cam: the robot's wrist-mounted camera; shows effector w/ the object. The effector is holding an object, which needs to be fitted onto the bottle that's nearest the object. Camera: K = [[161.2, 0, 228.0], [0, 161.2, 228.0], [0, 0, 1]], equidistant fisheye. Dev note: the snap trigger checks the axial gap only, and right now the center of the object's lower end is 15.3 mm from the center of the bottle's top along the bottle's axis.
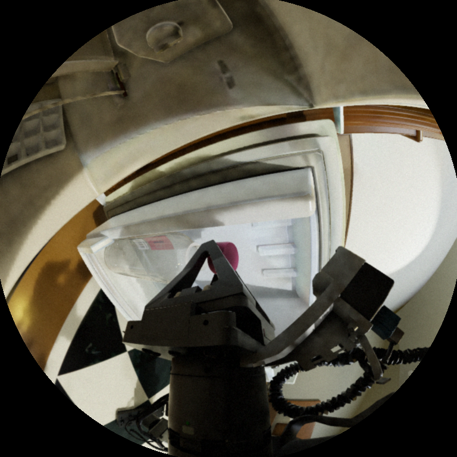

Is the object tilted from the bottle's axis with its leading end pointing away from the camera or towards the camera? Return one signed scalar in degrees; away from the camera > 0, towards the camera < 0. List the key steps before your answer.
Leading end at [217, 258]
10 mm back along its center line: [225, 258]
If it were straight, that would be at [226, 258]
The difference has a component of 0.5 px towards the camera
At about 0.47 px/mm, that's 0.5 / 0.47 = 1.1 mm
Its tail end leans asin(1.1 / 10) = 6° that way, so its leading end points away from the camera
=> 6

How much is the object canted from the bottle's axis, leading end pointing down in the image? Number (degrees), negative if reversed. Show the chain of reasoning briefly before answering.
Leading end at [217, 258]
10 mm back along its center line: [225, 258]
If it were straight, that would be at [226, 258]
The difference has a component of 0.0 px up in the image
At about 1.07 px/mm, that's 0.0 / 1.07 = 0.0 mm
Its tail end leans asin(0.0 / 10) = 0° that way
=> 0

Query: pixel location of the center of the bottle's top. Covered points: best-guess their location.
[202, 257]

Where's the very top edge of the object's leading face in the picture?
[216, 242]

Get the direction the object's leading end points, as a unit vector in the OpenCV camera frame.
[-0.85, 0.11, 0.51]

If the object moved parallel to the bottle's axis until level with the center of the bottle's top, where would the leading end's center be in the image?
[203, 258]
